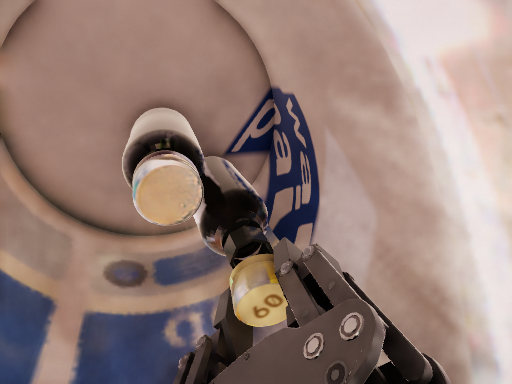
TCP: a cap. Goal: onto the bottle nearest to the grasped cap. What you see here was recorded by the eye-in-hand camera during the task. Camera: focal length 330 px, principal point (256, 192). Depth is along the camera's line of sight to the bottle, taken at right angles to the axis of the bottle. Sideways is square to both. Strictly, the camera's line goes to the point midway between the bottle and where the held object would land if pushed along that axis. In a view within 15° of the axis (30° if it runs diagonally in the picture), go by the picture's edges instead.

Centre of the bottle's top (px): (252, 259)
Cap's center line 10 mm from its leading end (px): (264, 293)
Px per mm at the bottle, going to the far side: 1.7
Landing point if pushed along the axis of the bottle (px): (251, 259)
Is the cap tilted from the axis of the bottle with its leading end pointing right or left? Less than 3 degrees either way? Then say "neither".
Right
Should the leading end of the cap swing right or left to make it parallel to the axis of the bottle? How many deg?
11.7 degrees left
